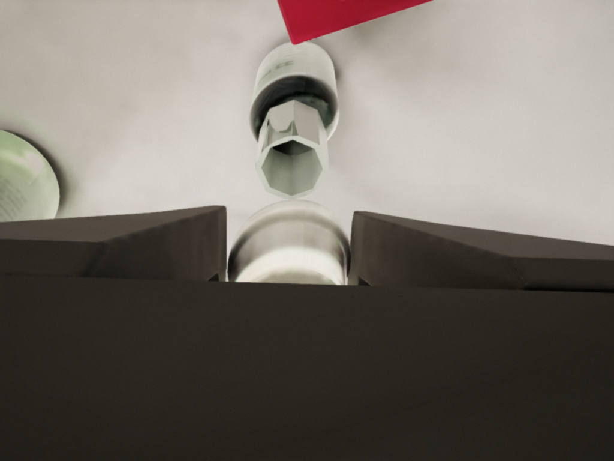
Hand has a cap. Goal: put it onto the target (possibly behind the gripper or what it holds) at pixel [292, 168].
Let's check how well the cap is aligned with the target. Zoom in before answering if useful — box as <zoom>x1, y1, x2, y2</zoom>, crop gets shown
<zoom>160, 70, 490, 400</zoom>
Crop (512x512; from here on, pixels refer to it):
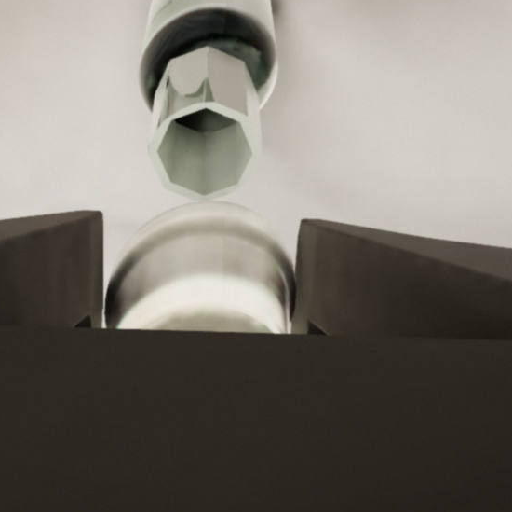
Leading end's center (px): (201, 282)
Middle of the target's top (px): (205, 152)
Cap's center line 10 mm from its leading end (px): (200, 314)
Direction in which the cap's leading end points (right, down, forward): [-0.01, -0.32, 0.95]
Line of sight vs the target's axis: 25°
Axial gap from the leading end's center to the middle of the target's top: 42.4 mm
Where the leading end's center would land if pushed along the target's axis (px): (205, 136)
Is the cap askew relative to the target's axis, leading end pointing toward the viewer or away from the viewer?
Away
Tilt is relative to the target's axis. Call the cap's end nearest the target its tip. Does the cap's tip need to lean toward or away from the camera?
It needs to lean toward the camera.
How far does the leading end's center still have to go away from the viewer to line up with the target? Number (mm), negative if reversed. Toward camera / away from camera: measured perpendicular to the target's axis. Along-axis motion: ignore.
2.7
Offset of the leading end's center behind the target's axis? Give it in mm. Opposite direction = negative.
-2.7
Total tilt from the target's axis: 11°
